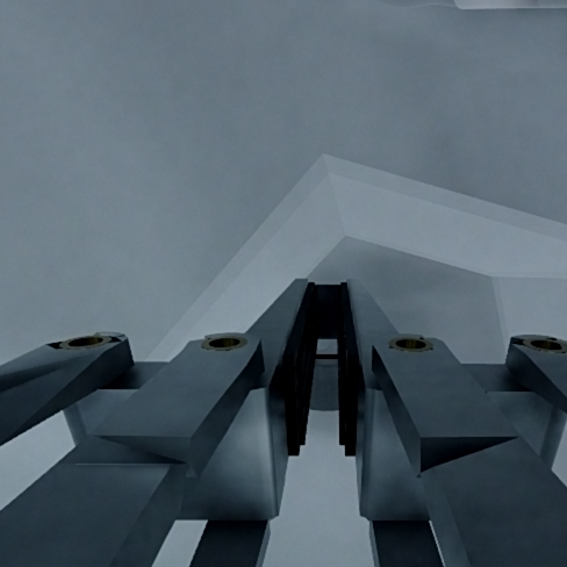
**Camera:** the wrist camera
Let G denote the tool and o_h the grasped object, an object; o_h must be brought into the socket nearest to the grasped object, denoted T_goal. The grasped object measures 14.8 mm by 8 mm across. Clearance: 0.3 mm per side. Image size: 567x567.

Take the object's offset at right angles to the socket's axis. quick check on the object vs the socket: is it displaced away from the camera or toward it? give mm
toward the camera, 3.3 mm

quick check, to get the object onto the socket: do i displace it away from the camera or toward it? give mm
away from the camera, 3.3 mm

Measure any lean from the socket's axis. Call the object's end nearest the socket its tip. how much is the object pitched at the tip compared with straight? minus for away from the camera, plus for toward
+11°

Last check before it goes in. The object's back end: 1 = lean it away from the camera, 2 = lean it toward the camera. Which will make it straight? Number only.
2

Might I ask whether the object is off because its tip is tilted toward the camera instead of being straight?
Yes
